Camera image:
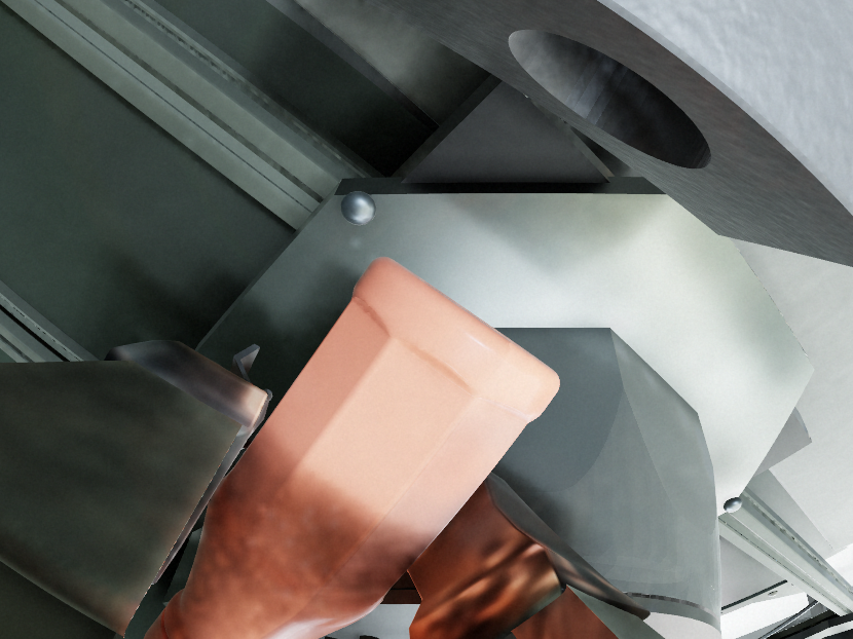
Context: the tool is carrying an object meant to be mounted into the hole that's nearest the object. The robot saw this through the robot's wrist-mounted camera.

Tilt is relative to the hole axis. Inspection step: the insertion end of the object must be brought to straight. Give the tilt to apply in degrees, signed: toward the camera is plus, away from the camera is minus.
10°
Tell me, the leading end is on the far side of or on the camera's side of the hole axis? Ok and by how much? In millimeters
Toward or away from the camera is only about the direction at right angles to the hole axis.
0.1 mm to the camera's side
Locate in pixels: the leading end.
[472, 314]
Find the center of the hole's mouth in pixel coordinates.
[608, 102]
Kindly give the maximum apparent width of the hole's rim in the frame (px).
236
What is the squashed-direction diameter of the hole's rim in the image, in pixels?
66
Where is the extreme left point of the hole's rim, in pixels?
[508, 43]
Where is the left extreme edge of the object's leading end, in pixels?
[381, 251]
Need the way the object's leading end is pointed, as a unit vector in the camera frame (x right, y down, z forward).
[0.57, -0.82, -0.01]
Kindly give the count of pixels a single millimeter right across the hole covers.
7.9
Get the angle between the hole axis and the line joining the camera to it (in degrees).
74
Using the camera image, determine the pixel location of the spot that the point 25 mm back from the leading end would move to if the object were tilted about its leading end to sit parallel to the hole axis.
[370, 456]
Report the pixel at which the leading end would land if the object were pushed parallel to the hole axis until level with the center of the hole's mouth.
[607, 102]
